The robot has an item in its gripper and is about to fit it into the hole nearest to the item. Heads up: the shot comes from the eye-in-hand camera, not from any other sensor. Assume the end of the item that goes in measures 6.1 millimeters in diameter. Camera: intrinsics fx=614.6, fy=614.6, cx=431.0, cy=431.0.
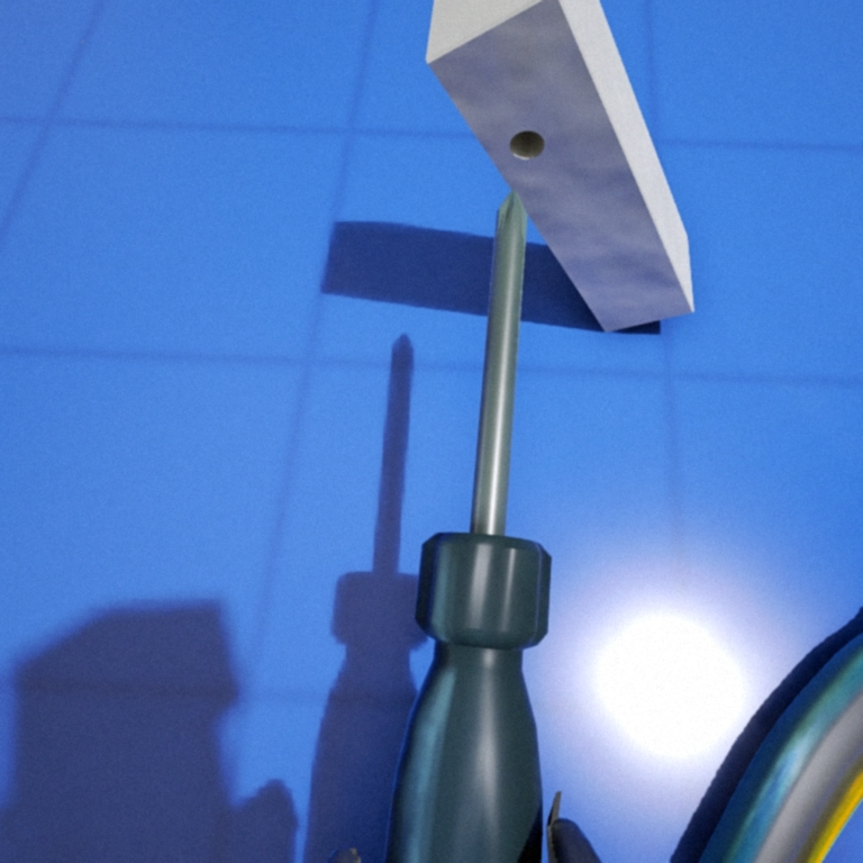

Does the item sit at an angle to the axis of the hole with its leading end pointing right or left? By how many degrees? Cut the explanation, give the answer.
Right, 1°
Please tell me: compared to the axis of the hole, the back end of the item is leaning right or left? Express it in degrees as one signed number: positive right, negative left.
-1
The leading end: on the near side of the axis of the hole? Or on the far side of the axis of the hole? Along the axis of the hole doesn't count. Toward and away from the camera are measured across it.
Far side
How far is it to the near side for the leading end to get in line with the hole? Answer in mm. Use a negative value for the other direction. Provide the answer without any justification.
3
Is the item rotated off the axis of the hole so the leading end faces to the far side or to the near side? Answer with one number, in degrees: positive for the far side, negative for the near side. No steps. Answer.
-8
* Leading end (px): (513, 192)
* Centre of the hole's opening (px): (527, 145)
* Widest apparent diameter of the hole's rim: 35 px
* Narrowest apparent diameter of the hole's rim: 28 px
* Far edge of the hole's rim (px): (526, 159)
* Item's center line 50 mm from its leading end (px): (495, 433)
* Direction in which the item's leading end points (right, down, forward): [0.10, -0.96, 0.26]
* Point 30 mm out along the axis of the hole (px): (521, 266)
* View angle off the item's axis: 53°
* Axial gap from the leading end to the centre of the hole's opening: 10 mm
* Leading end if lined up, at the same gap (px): (525, 181)
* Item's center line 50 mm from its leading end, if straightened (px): (501, 419)
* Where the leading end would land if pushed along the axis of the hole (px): (515, 156)
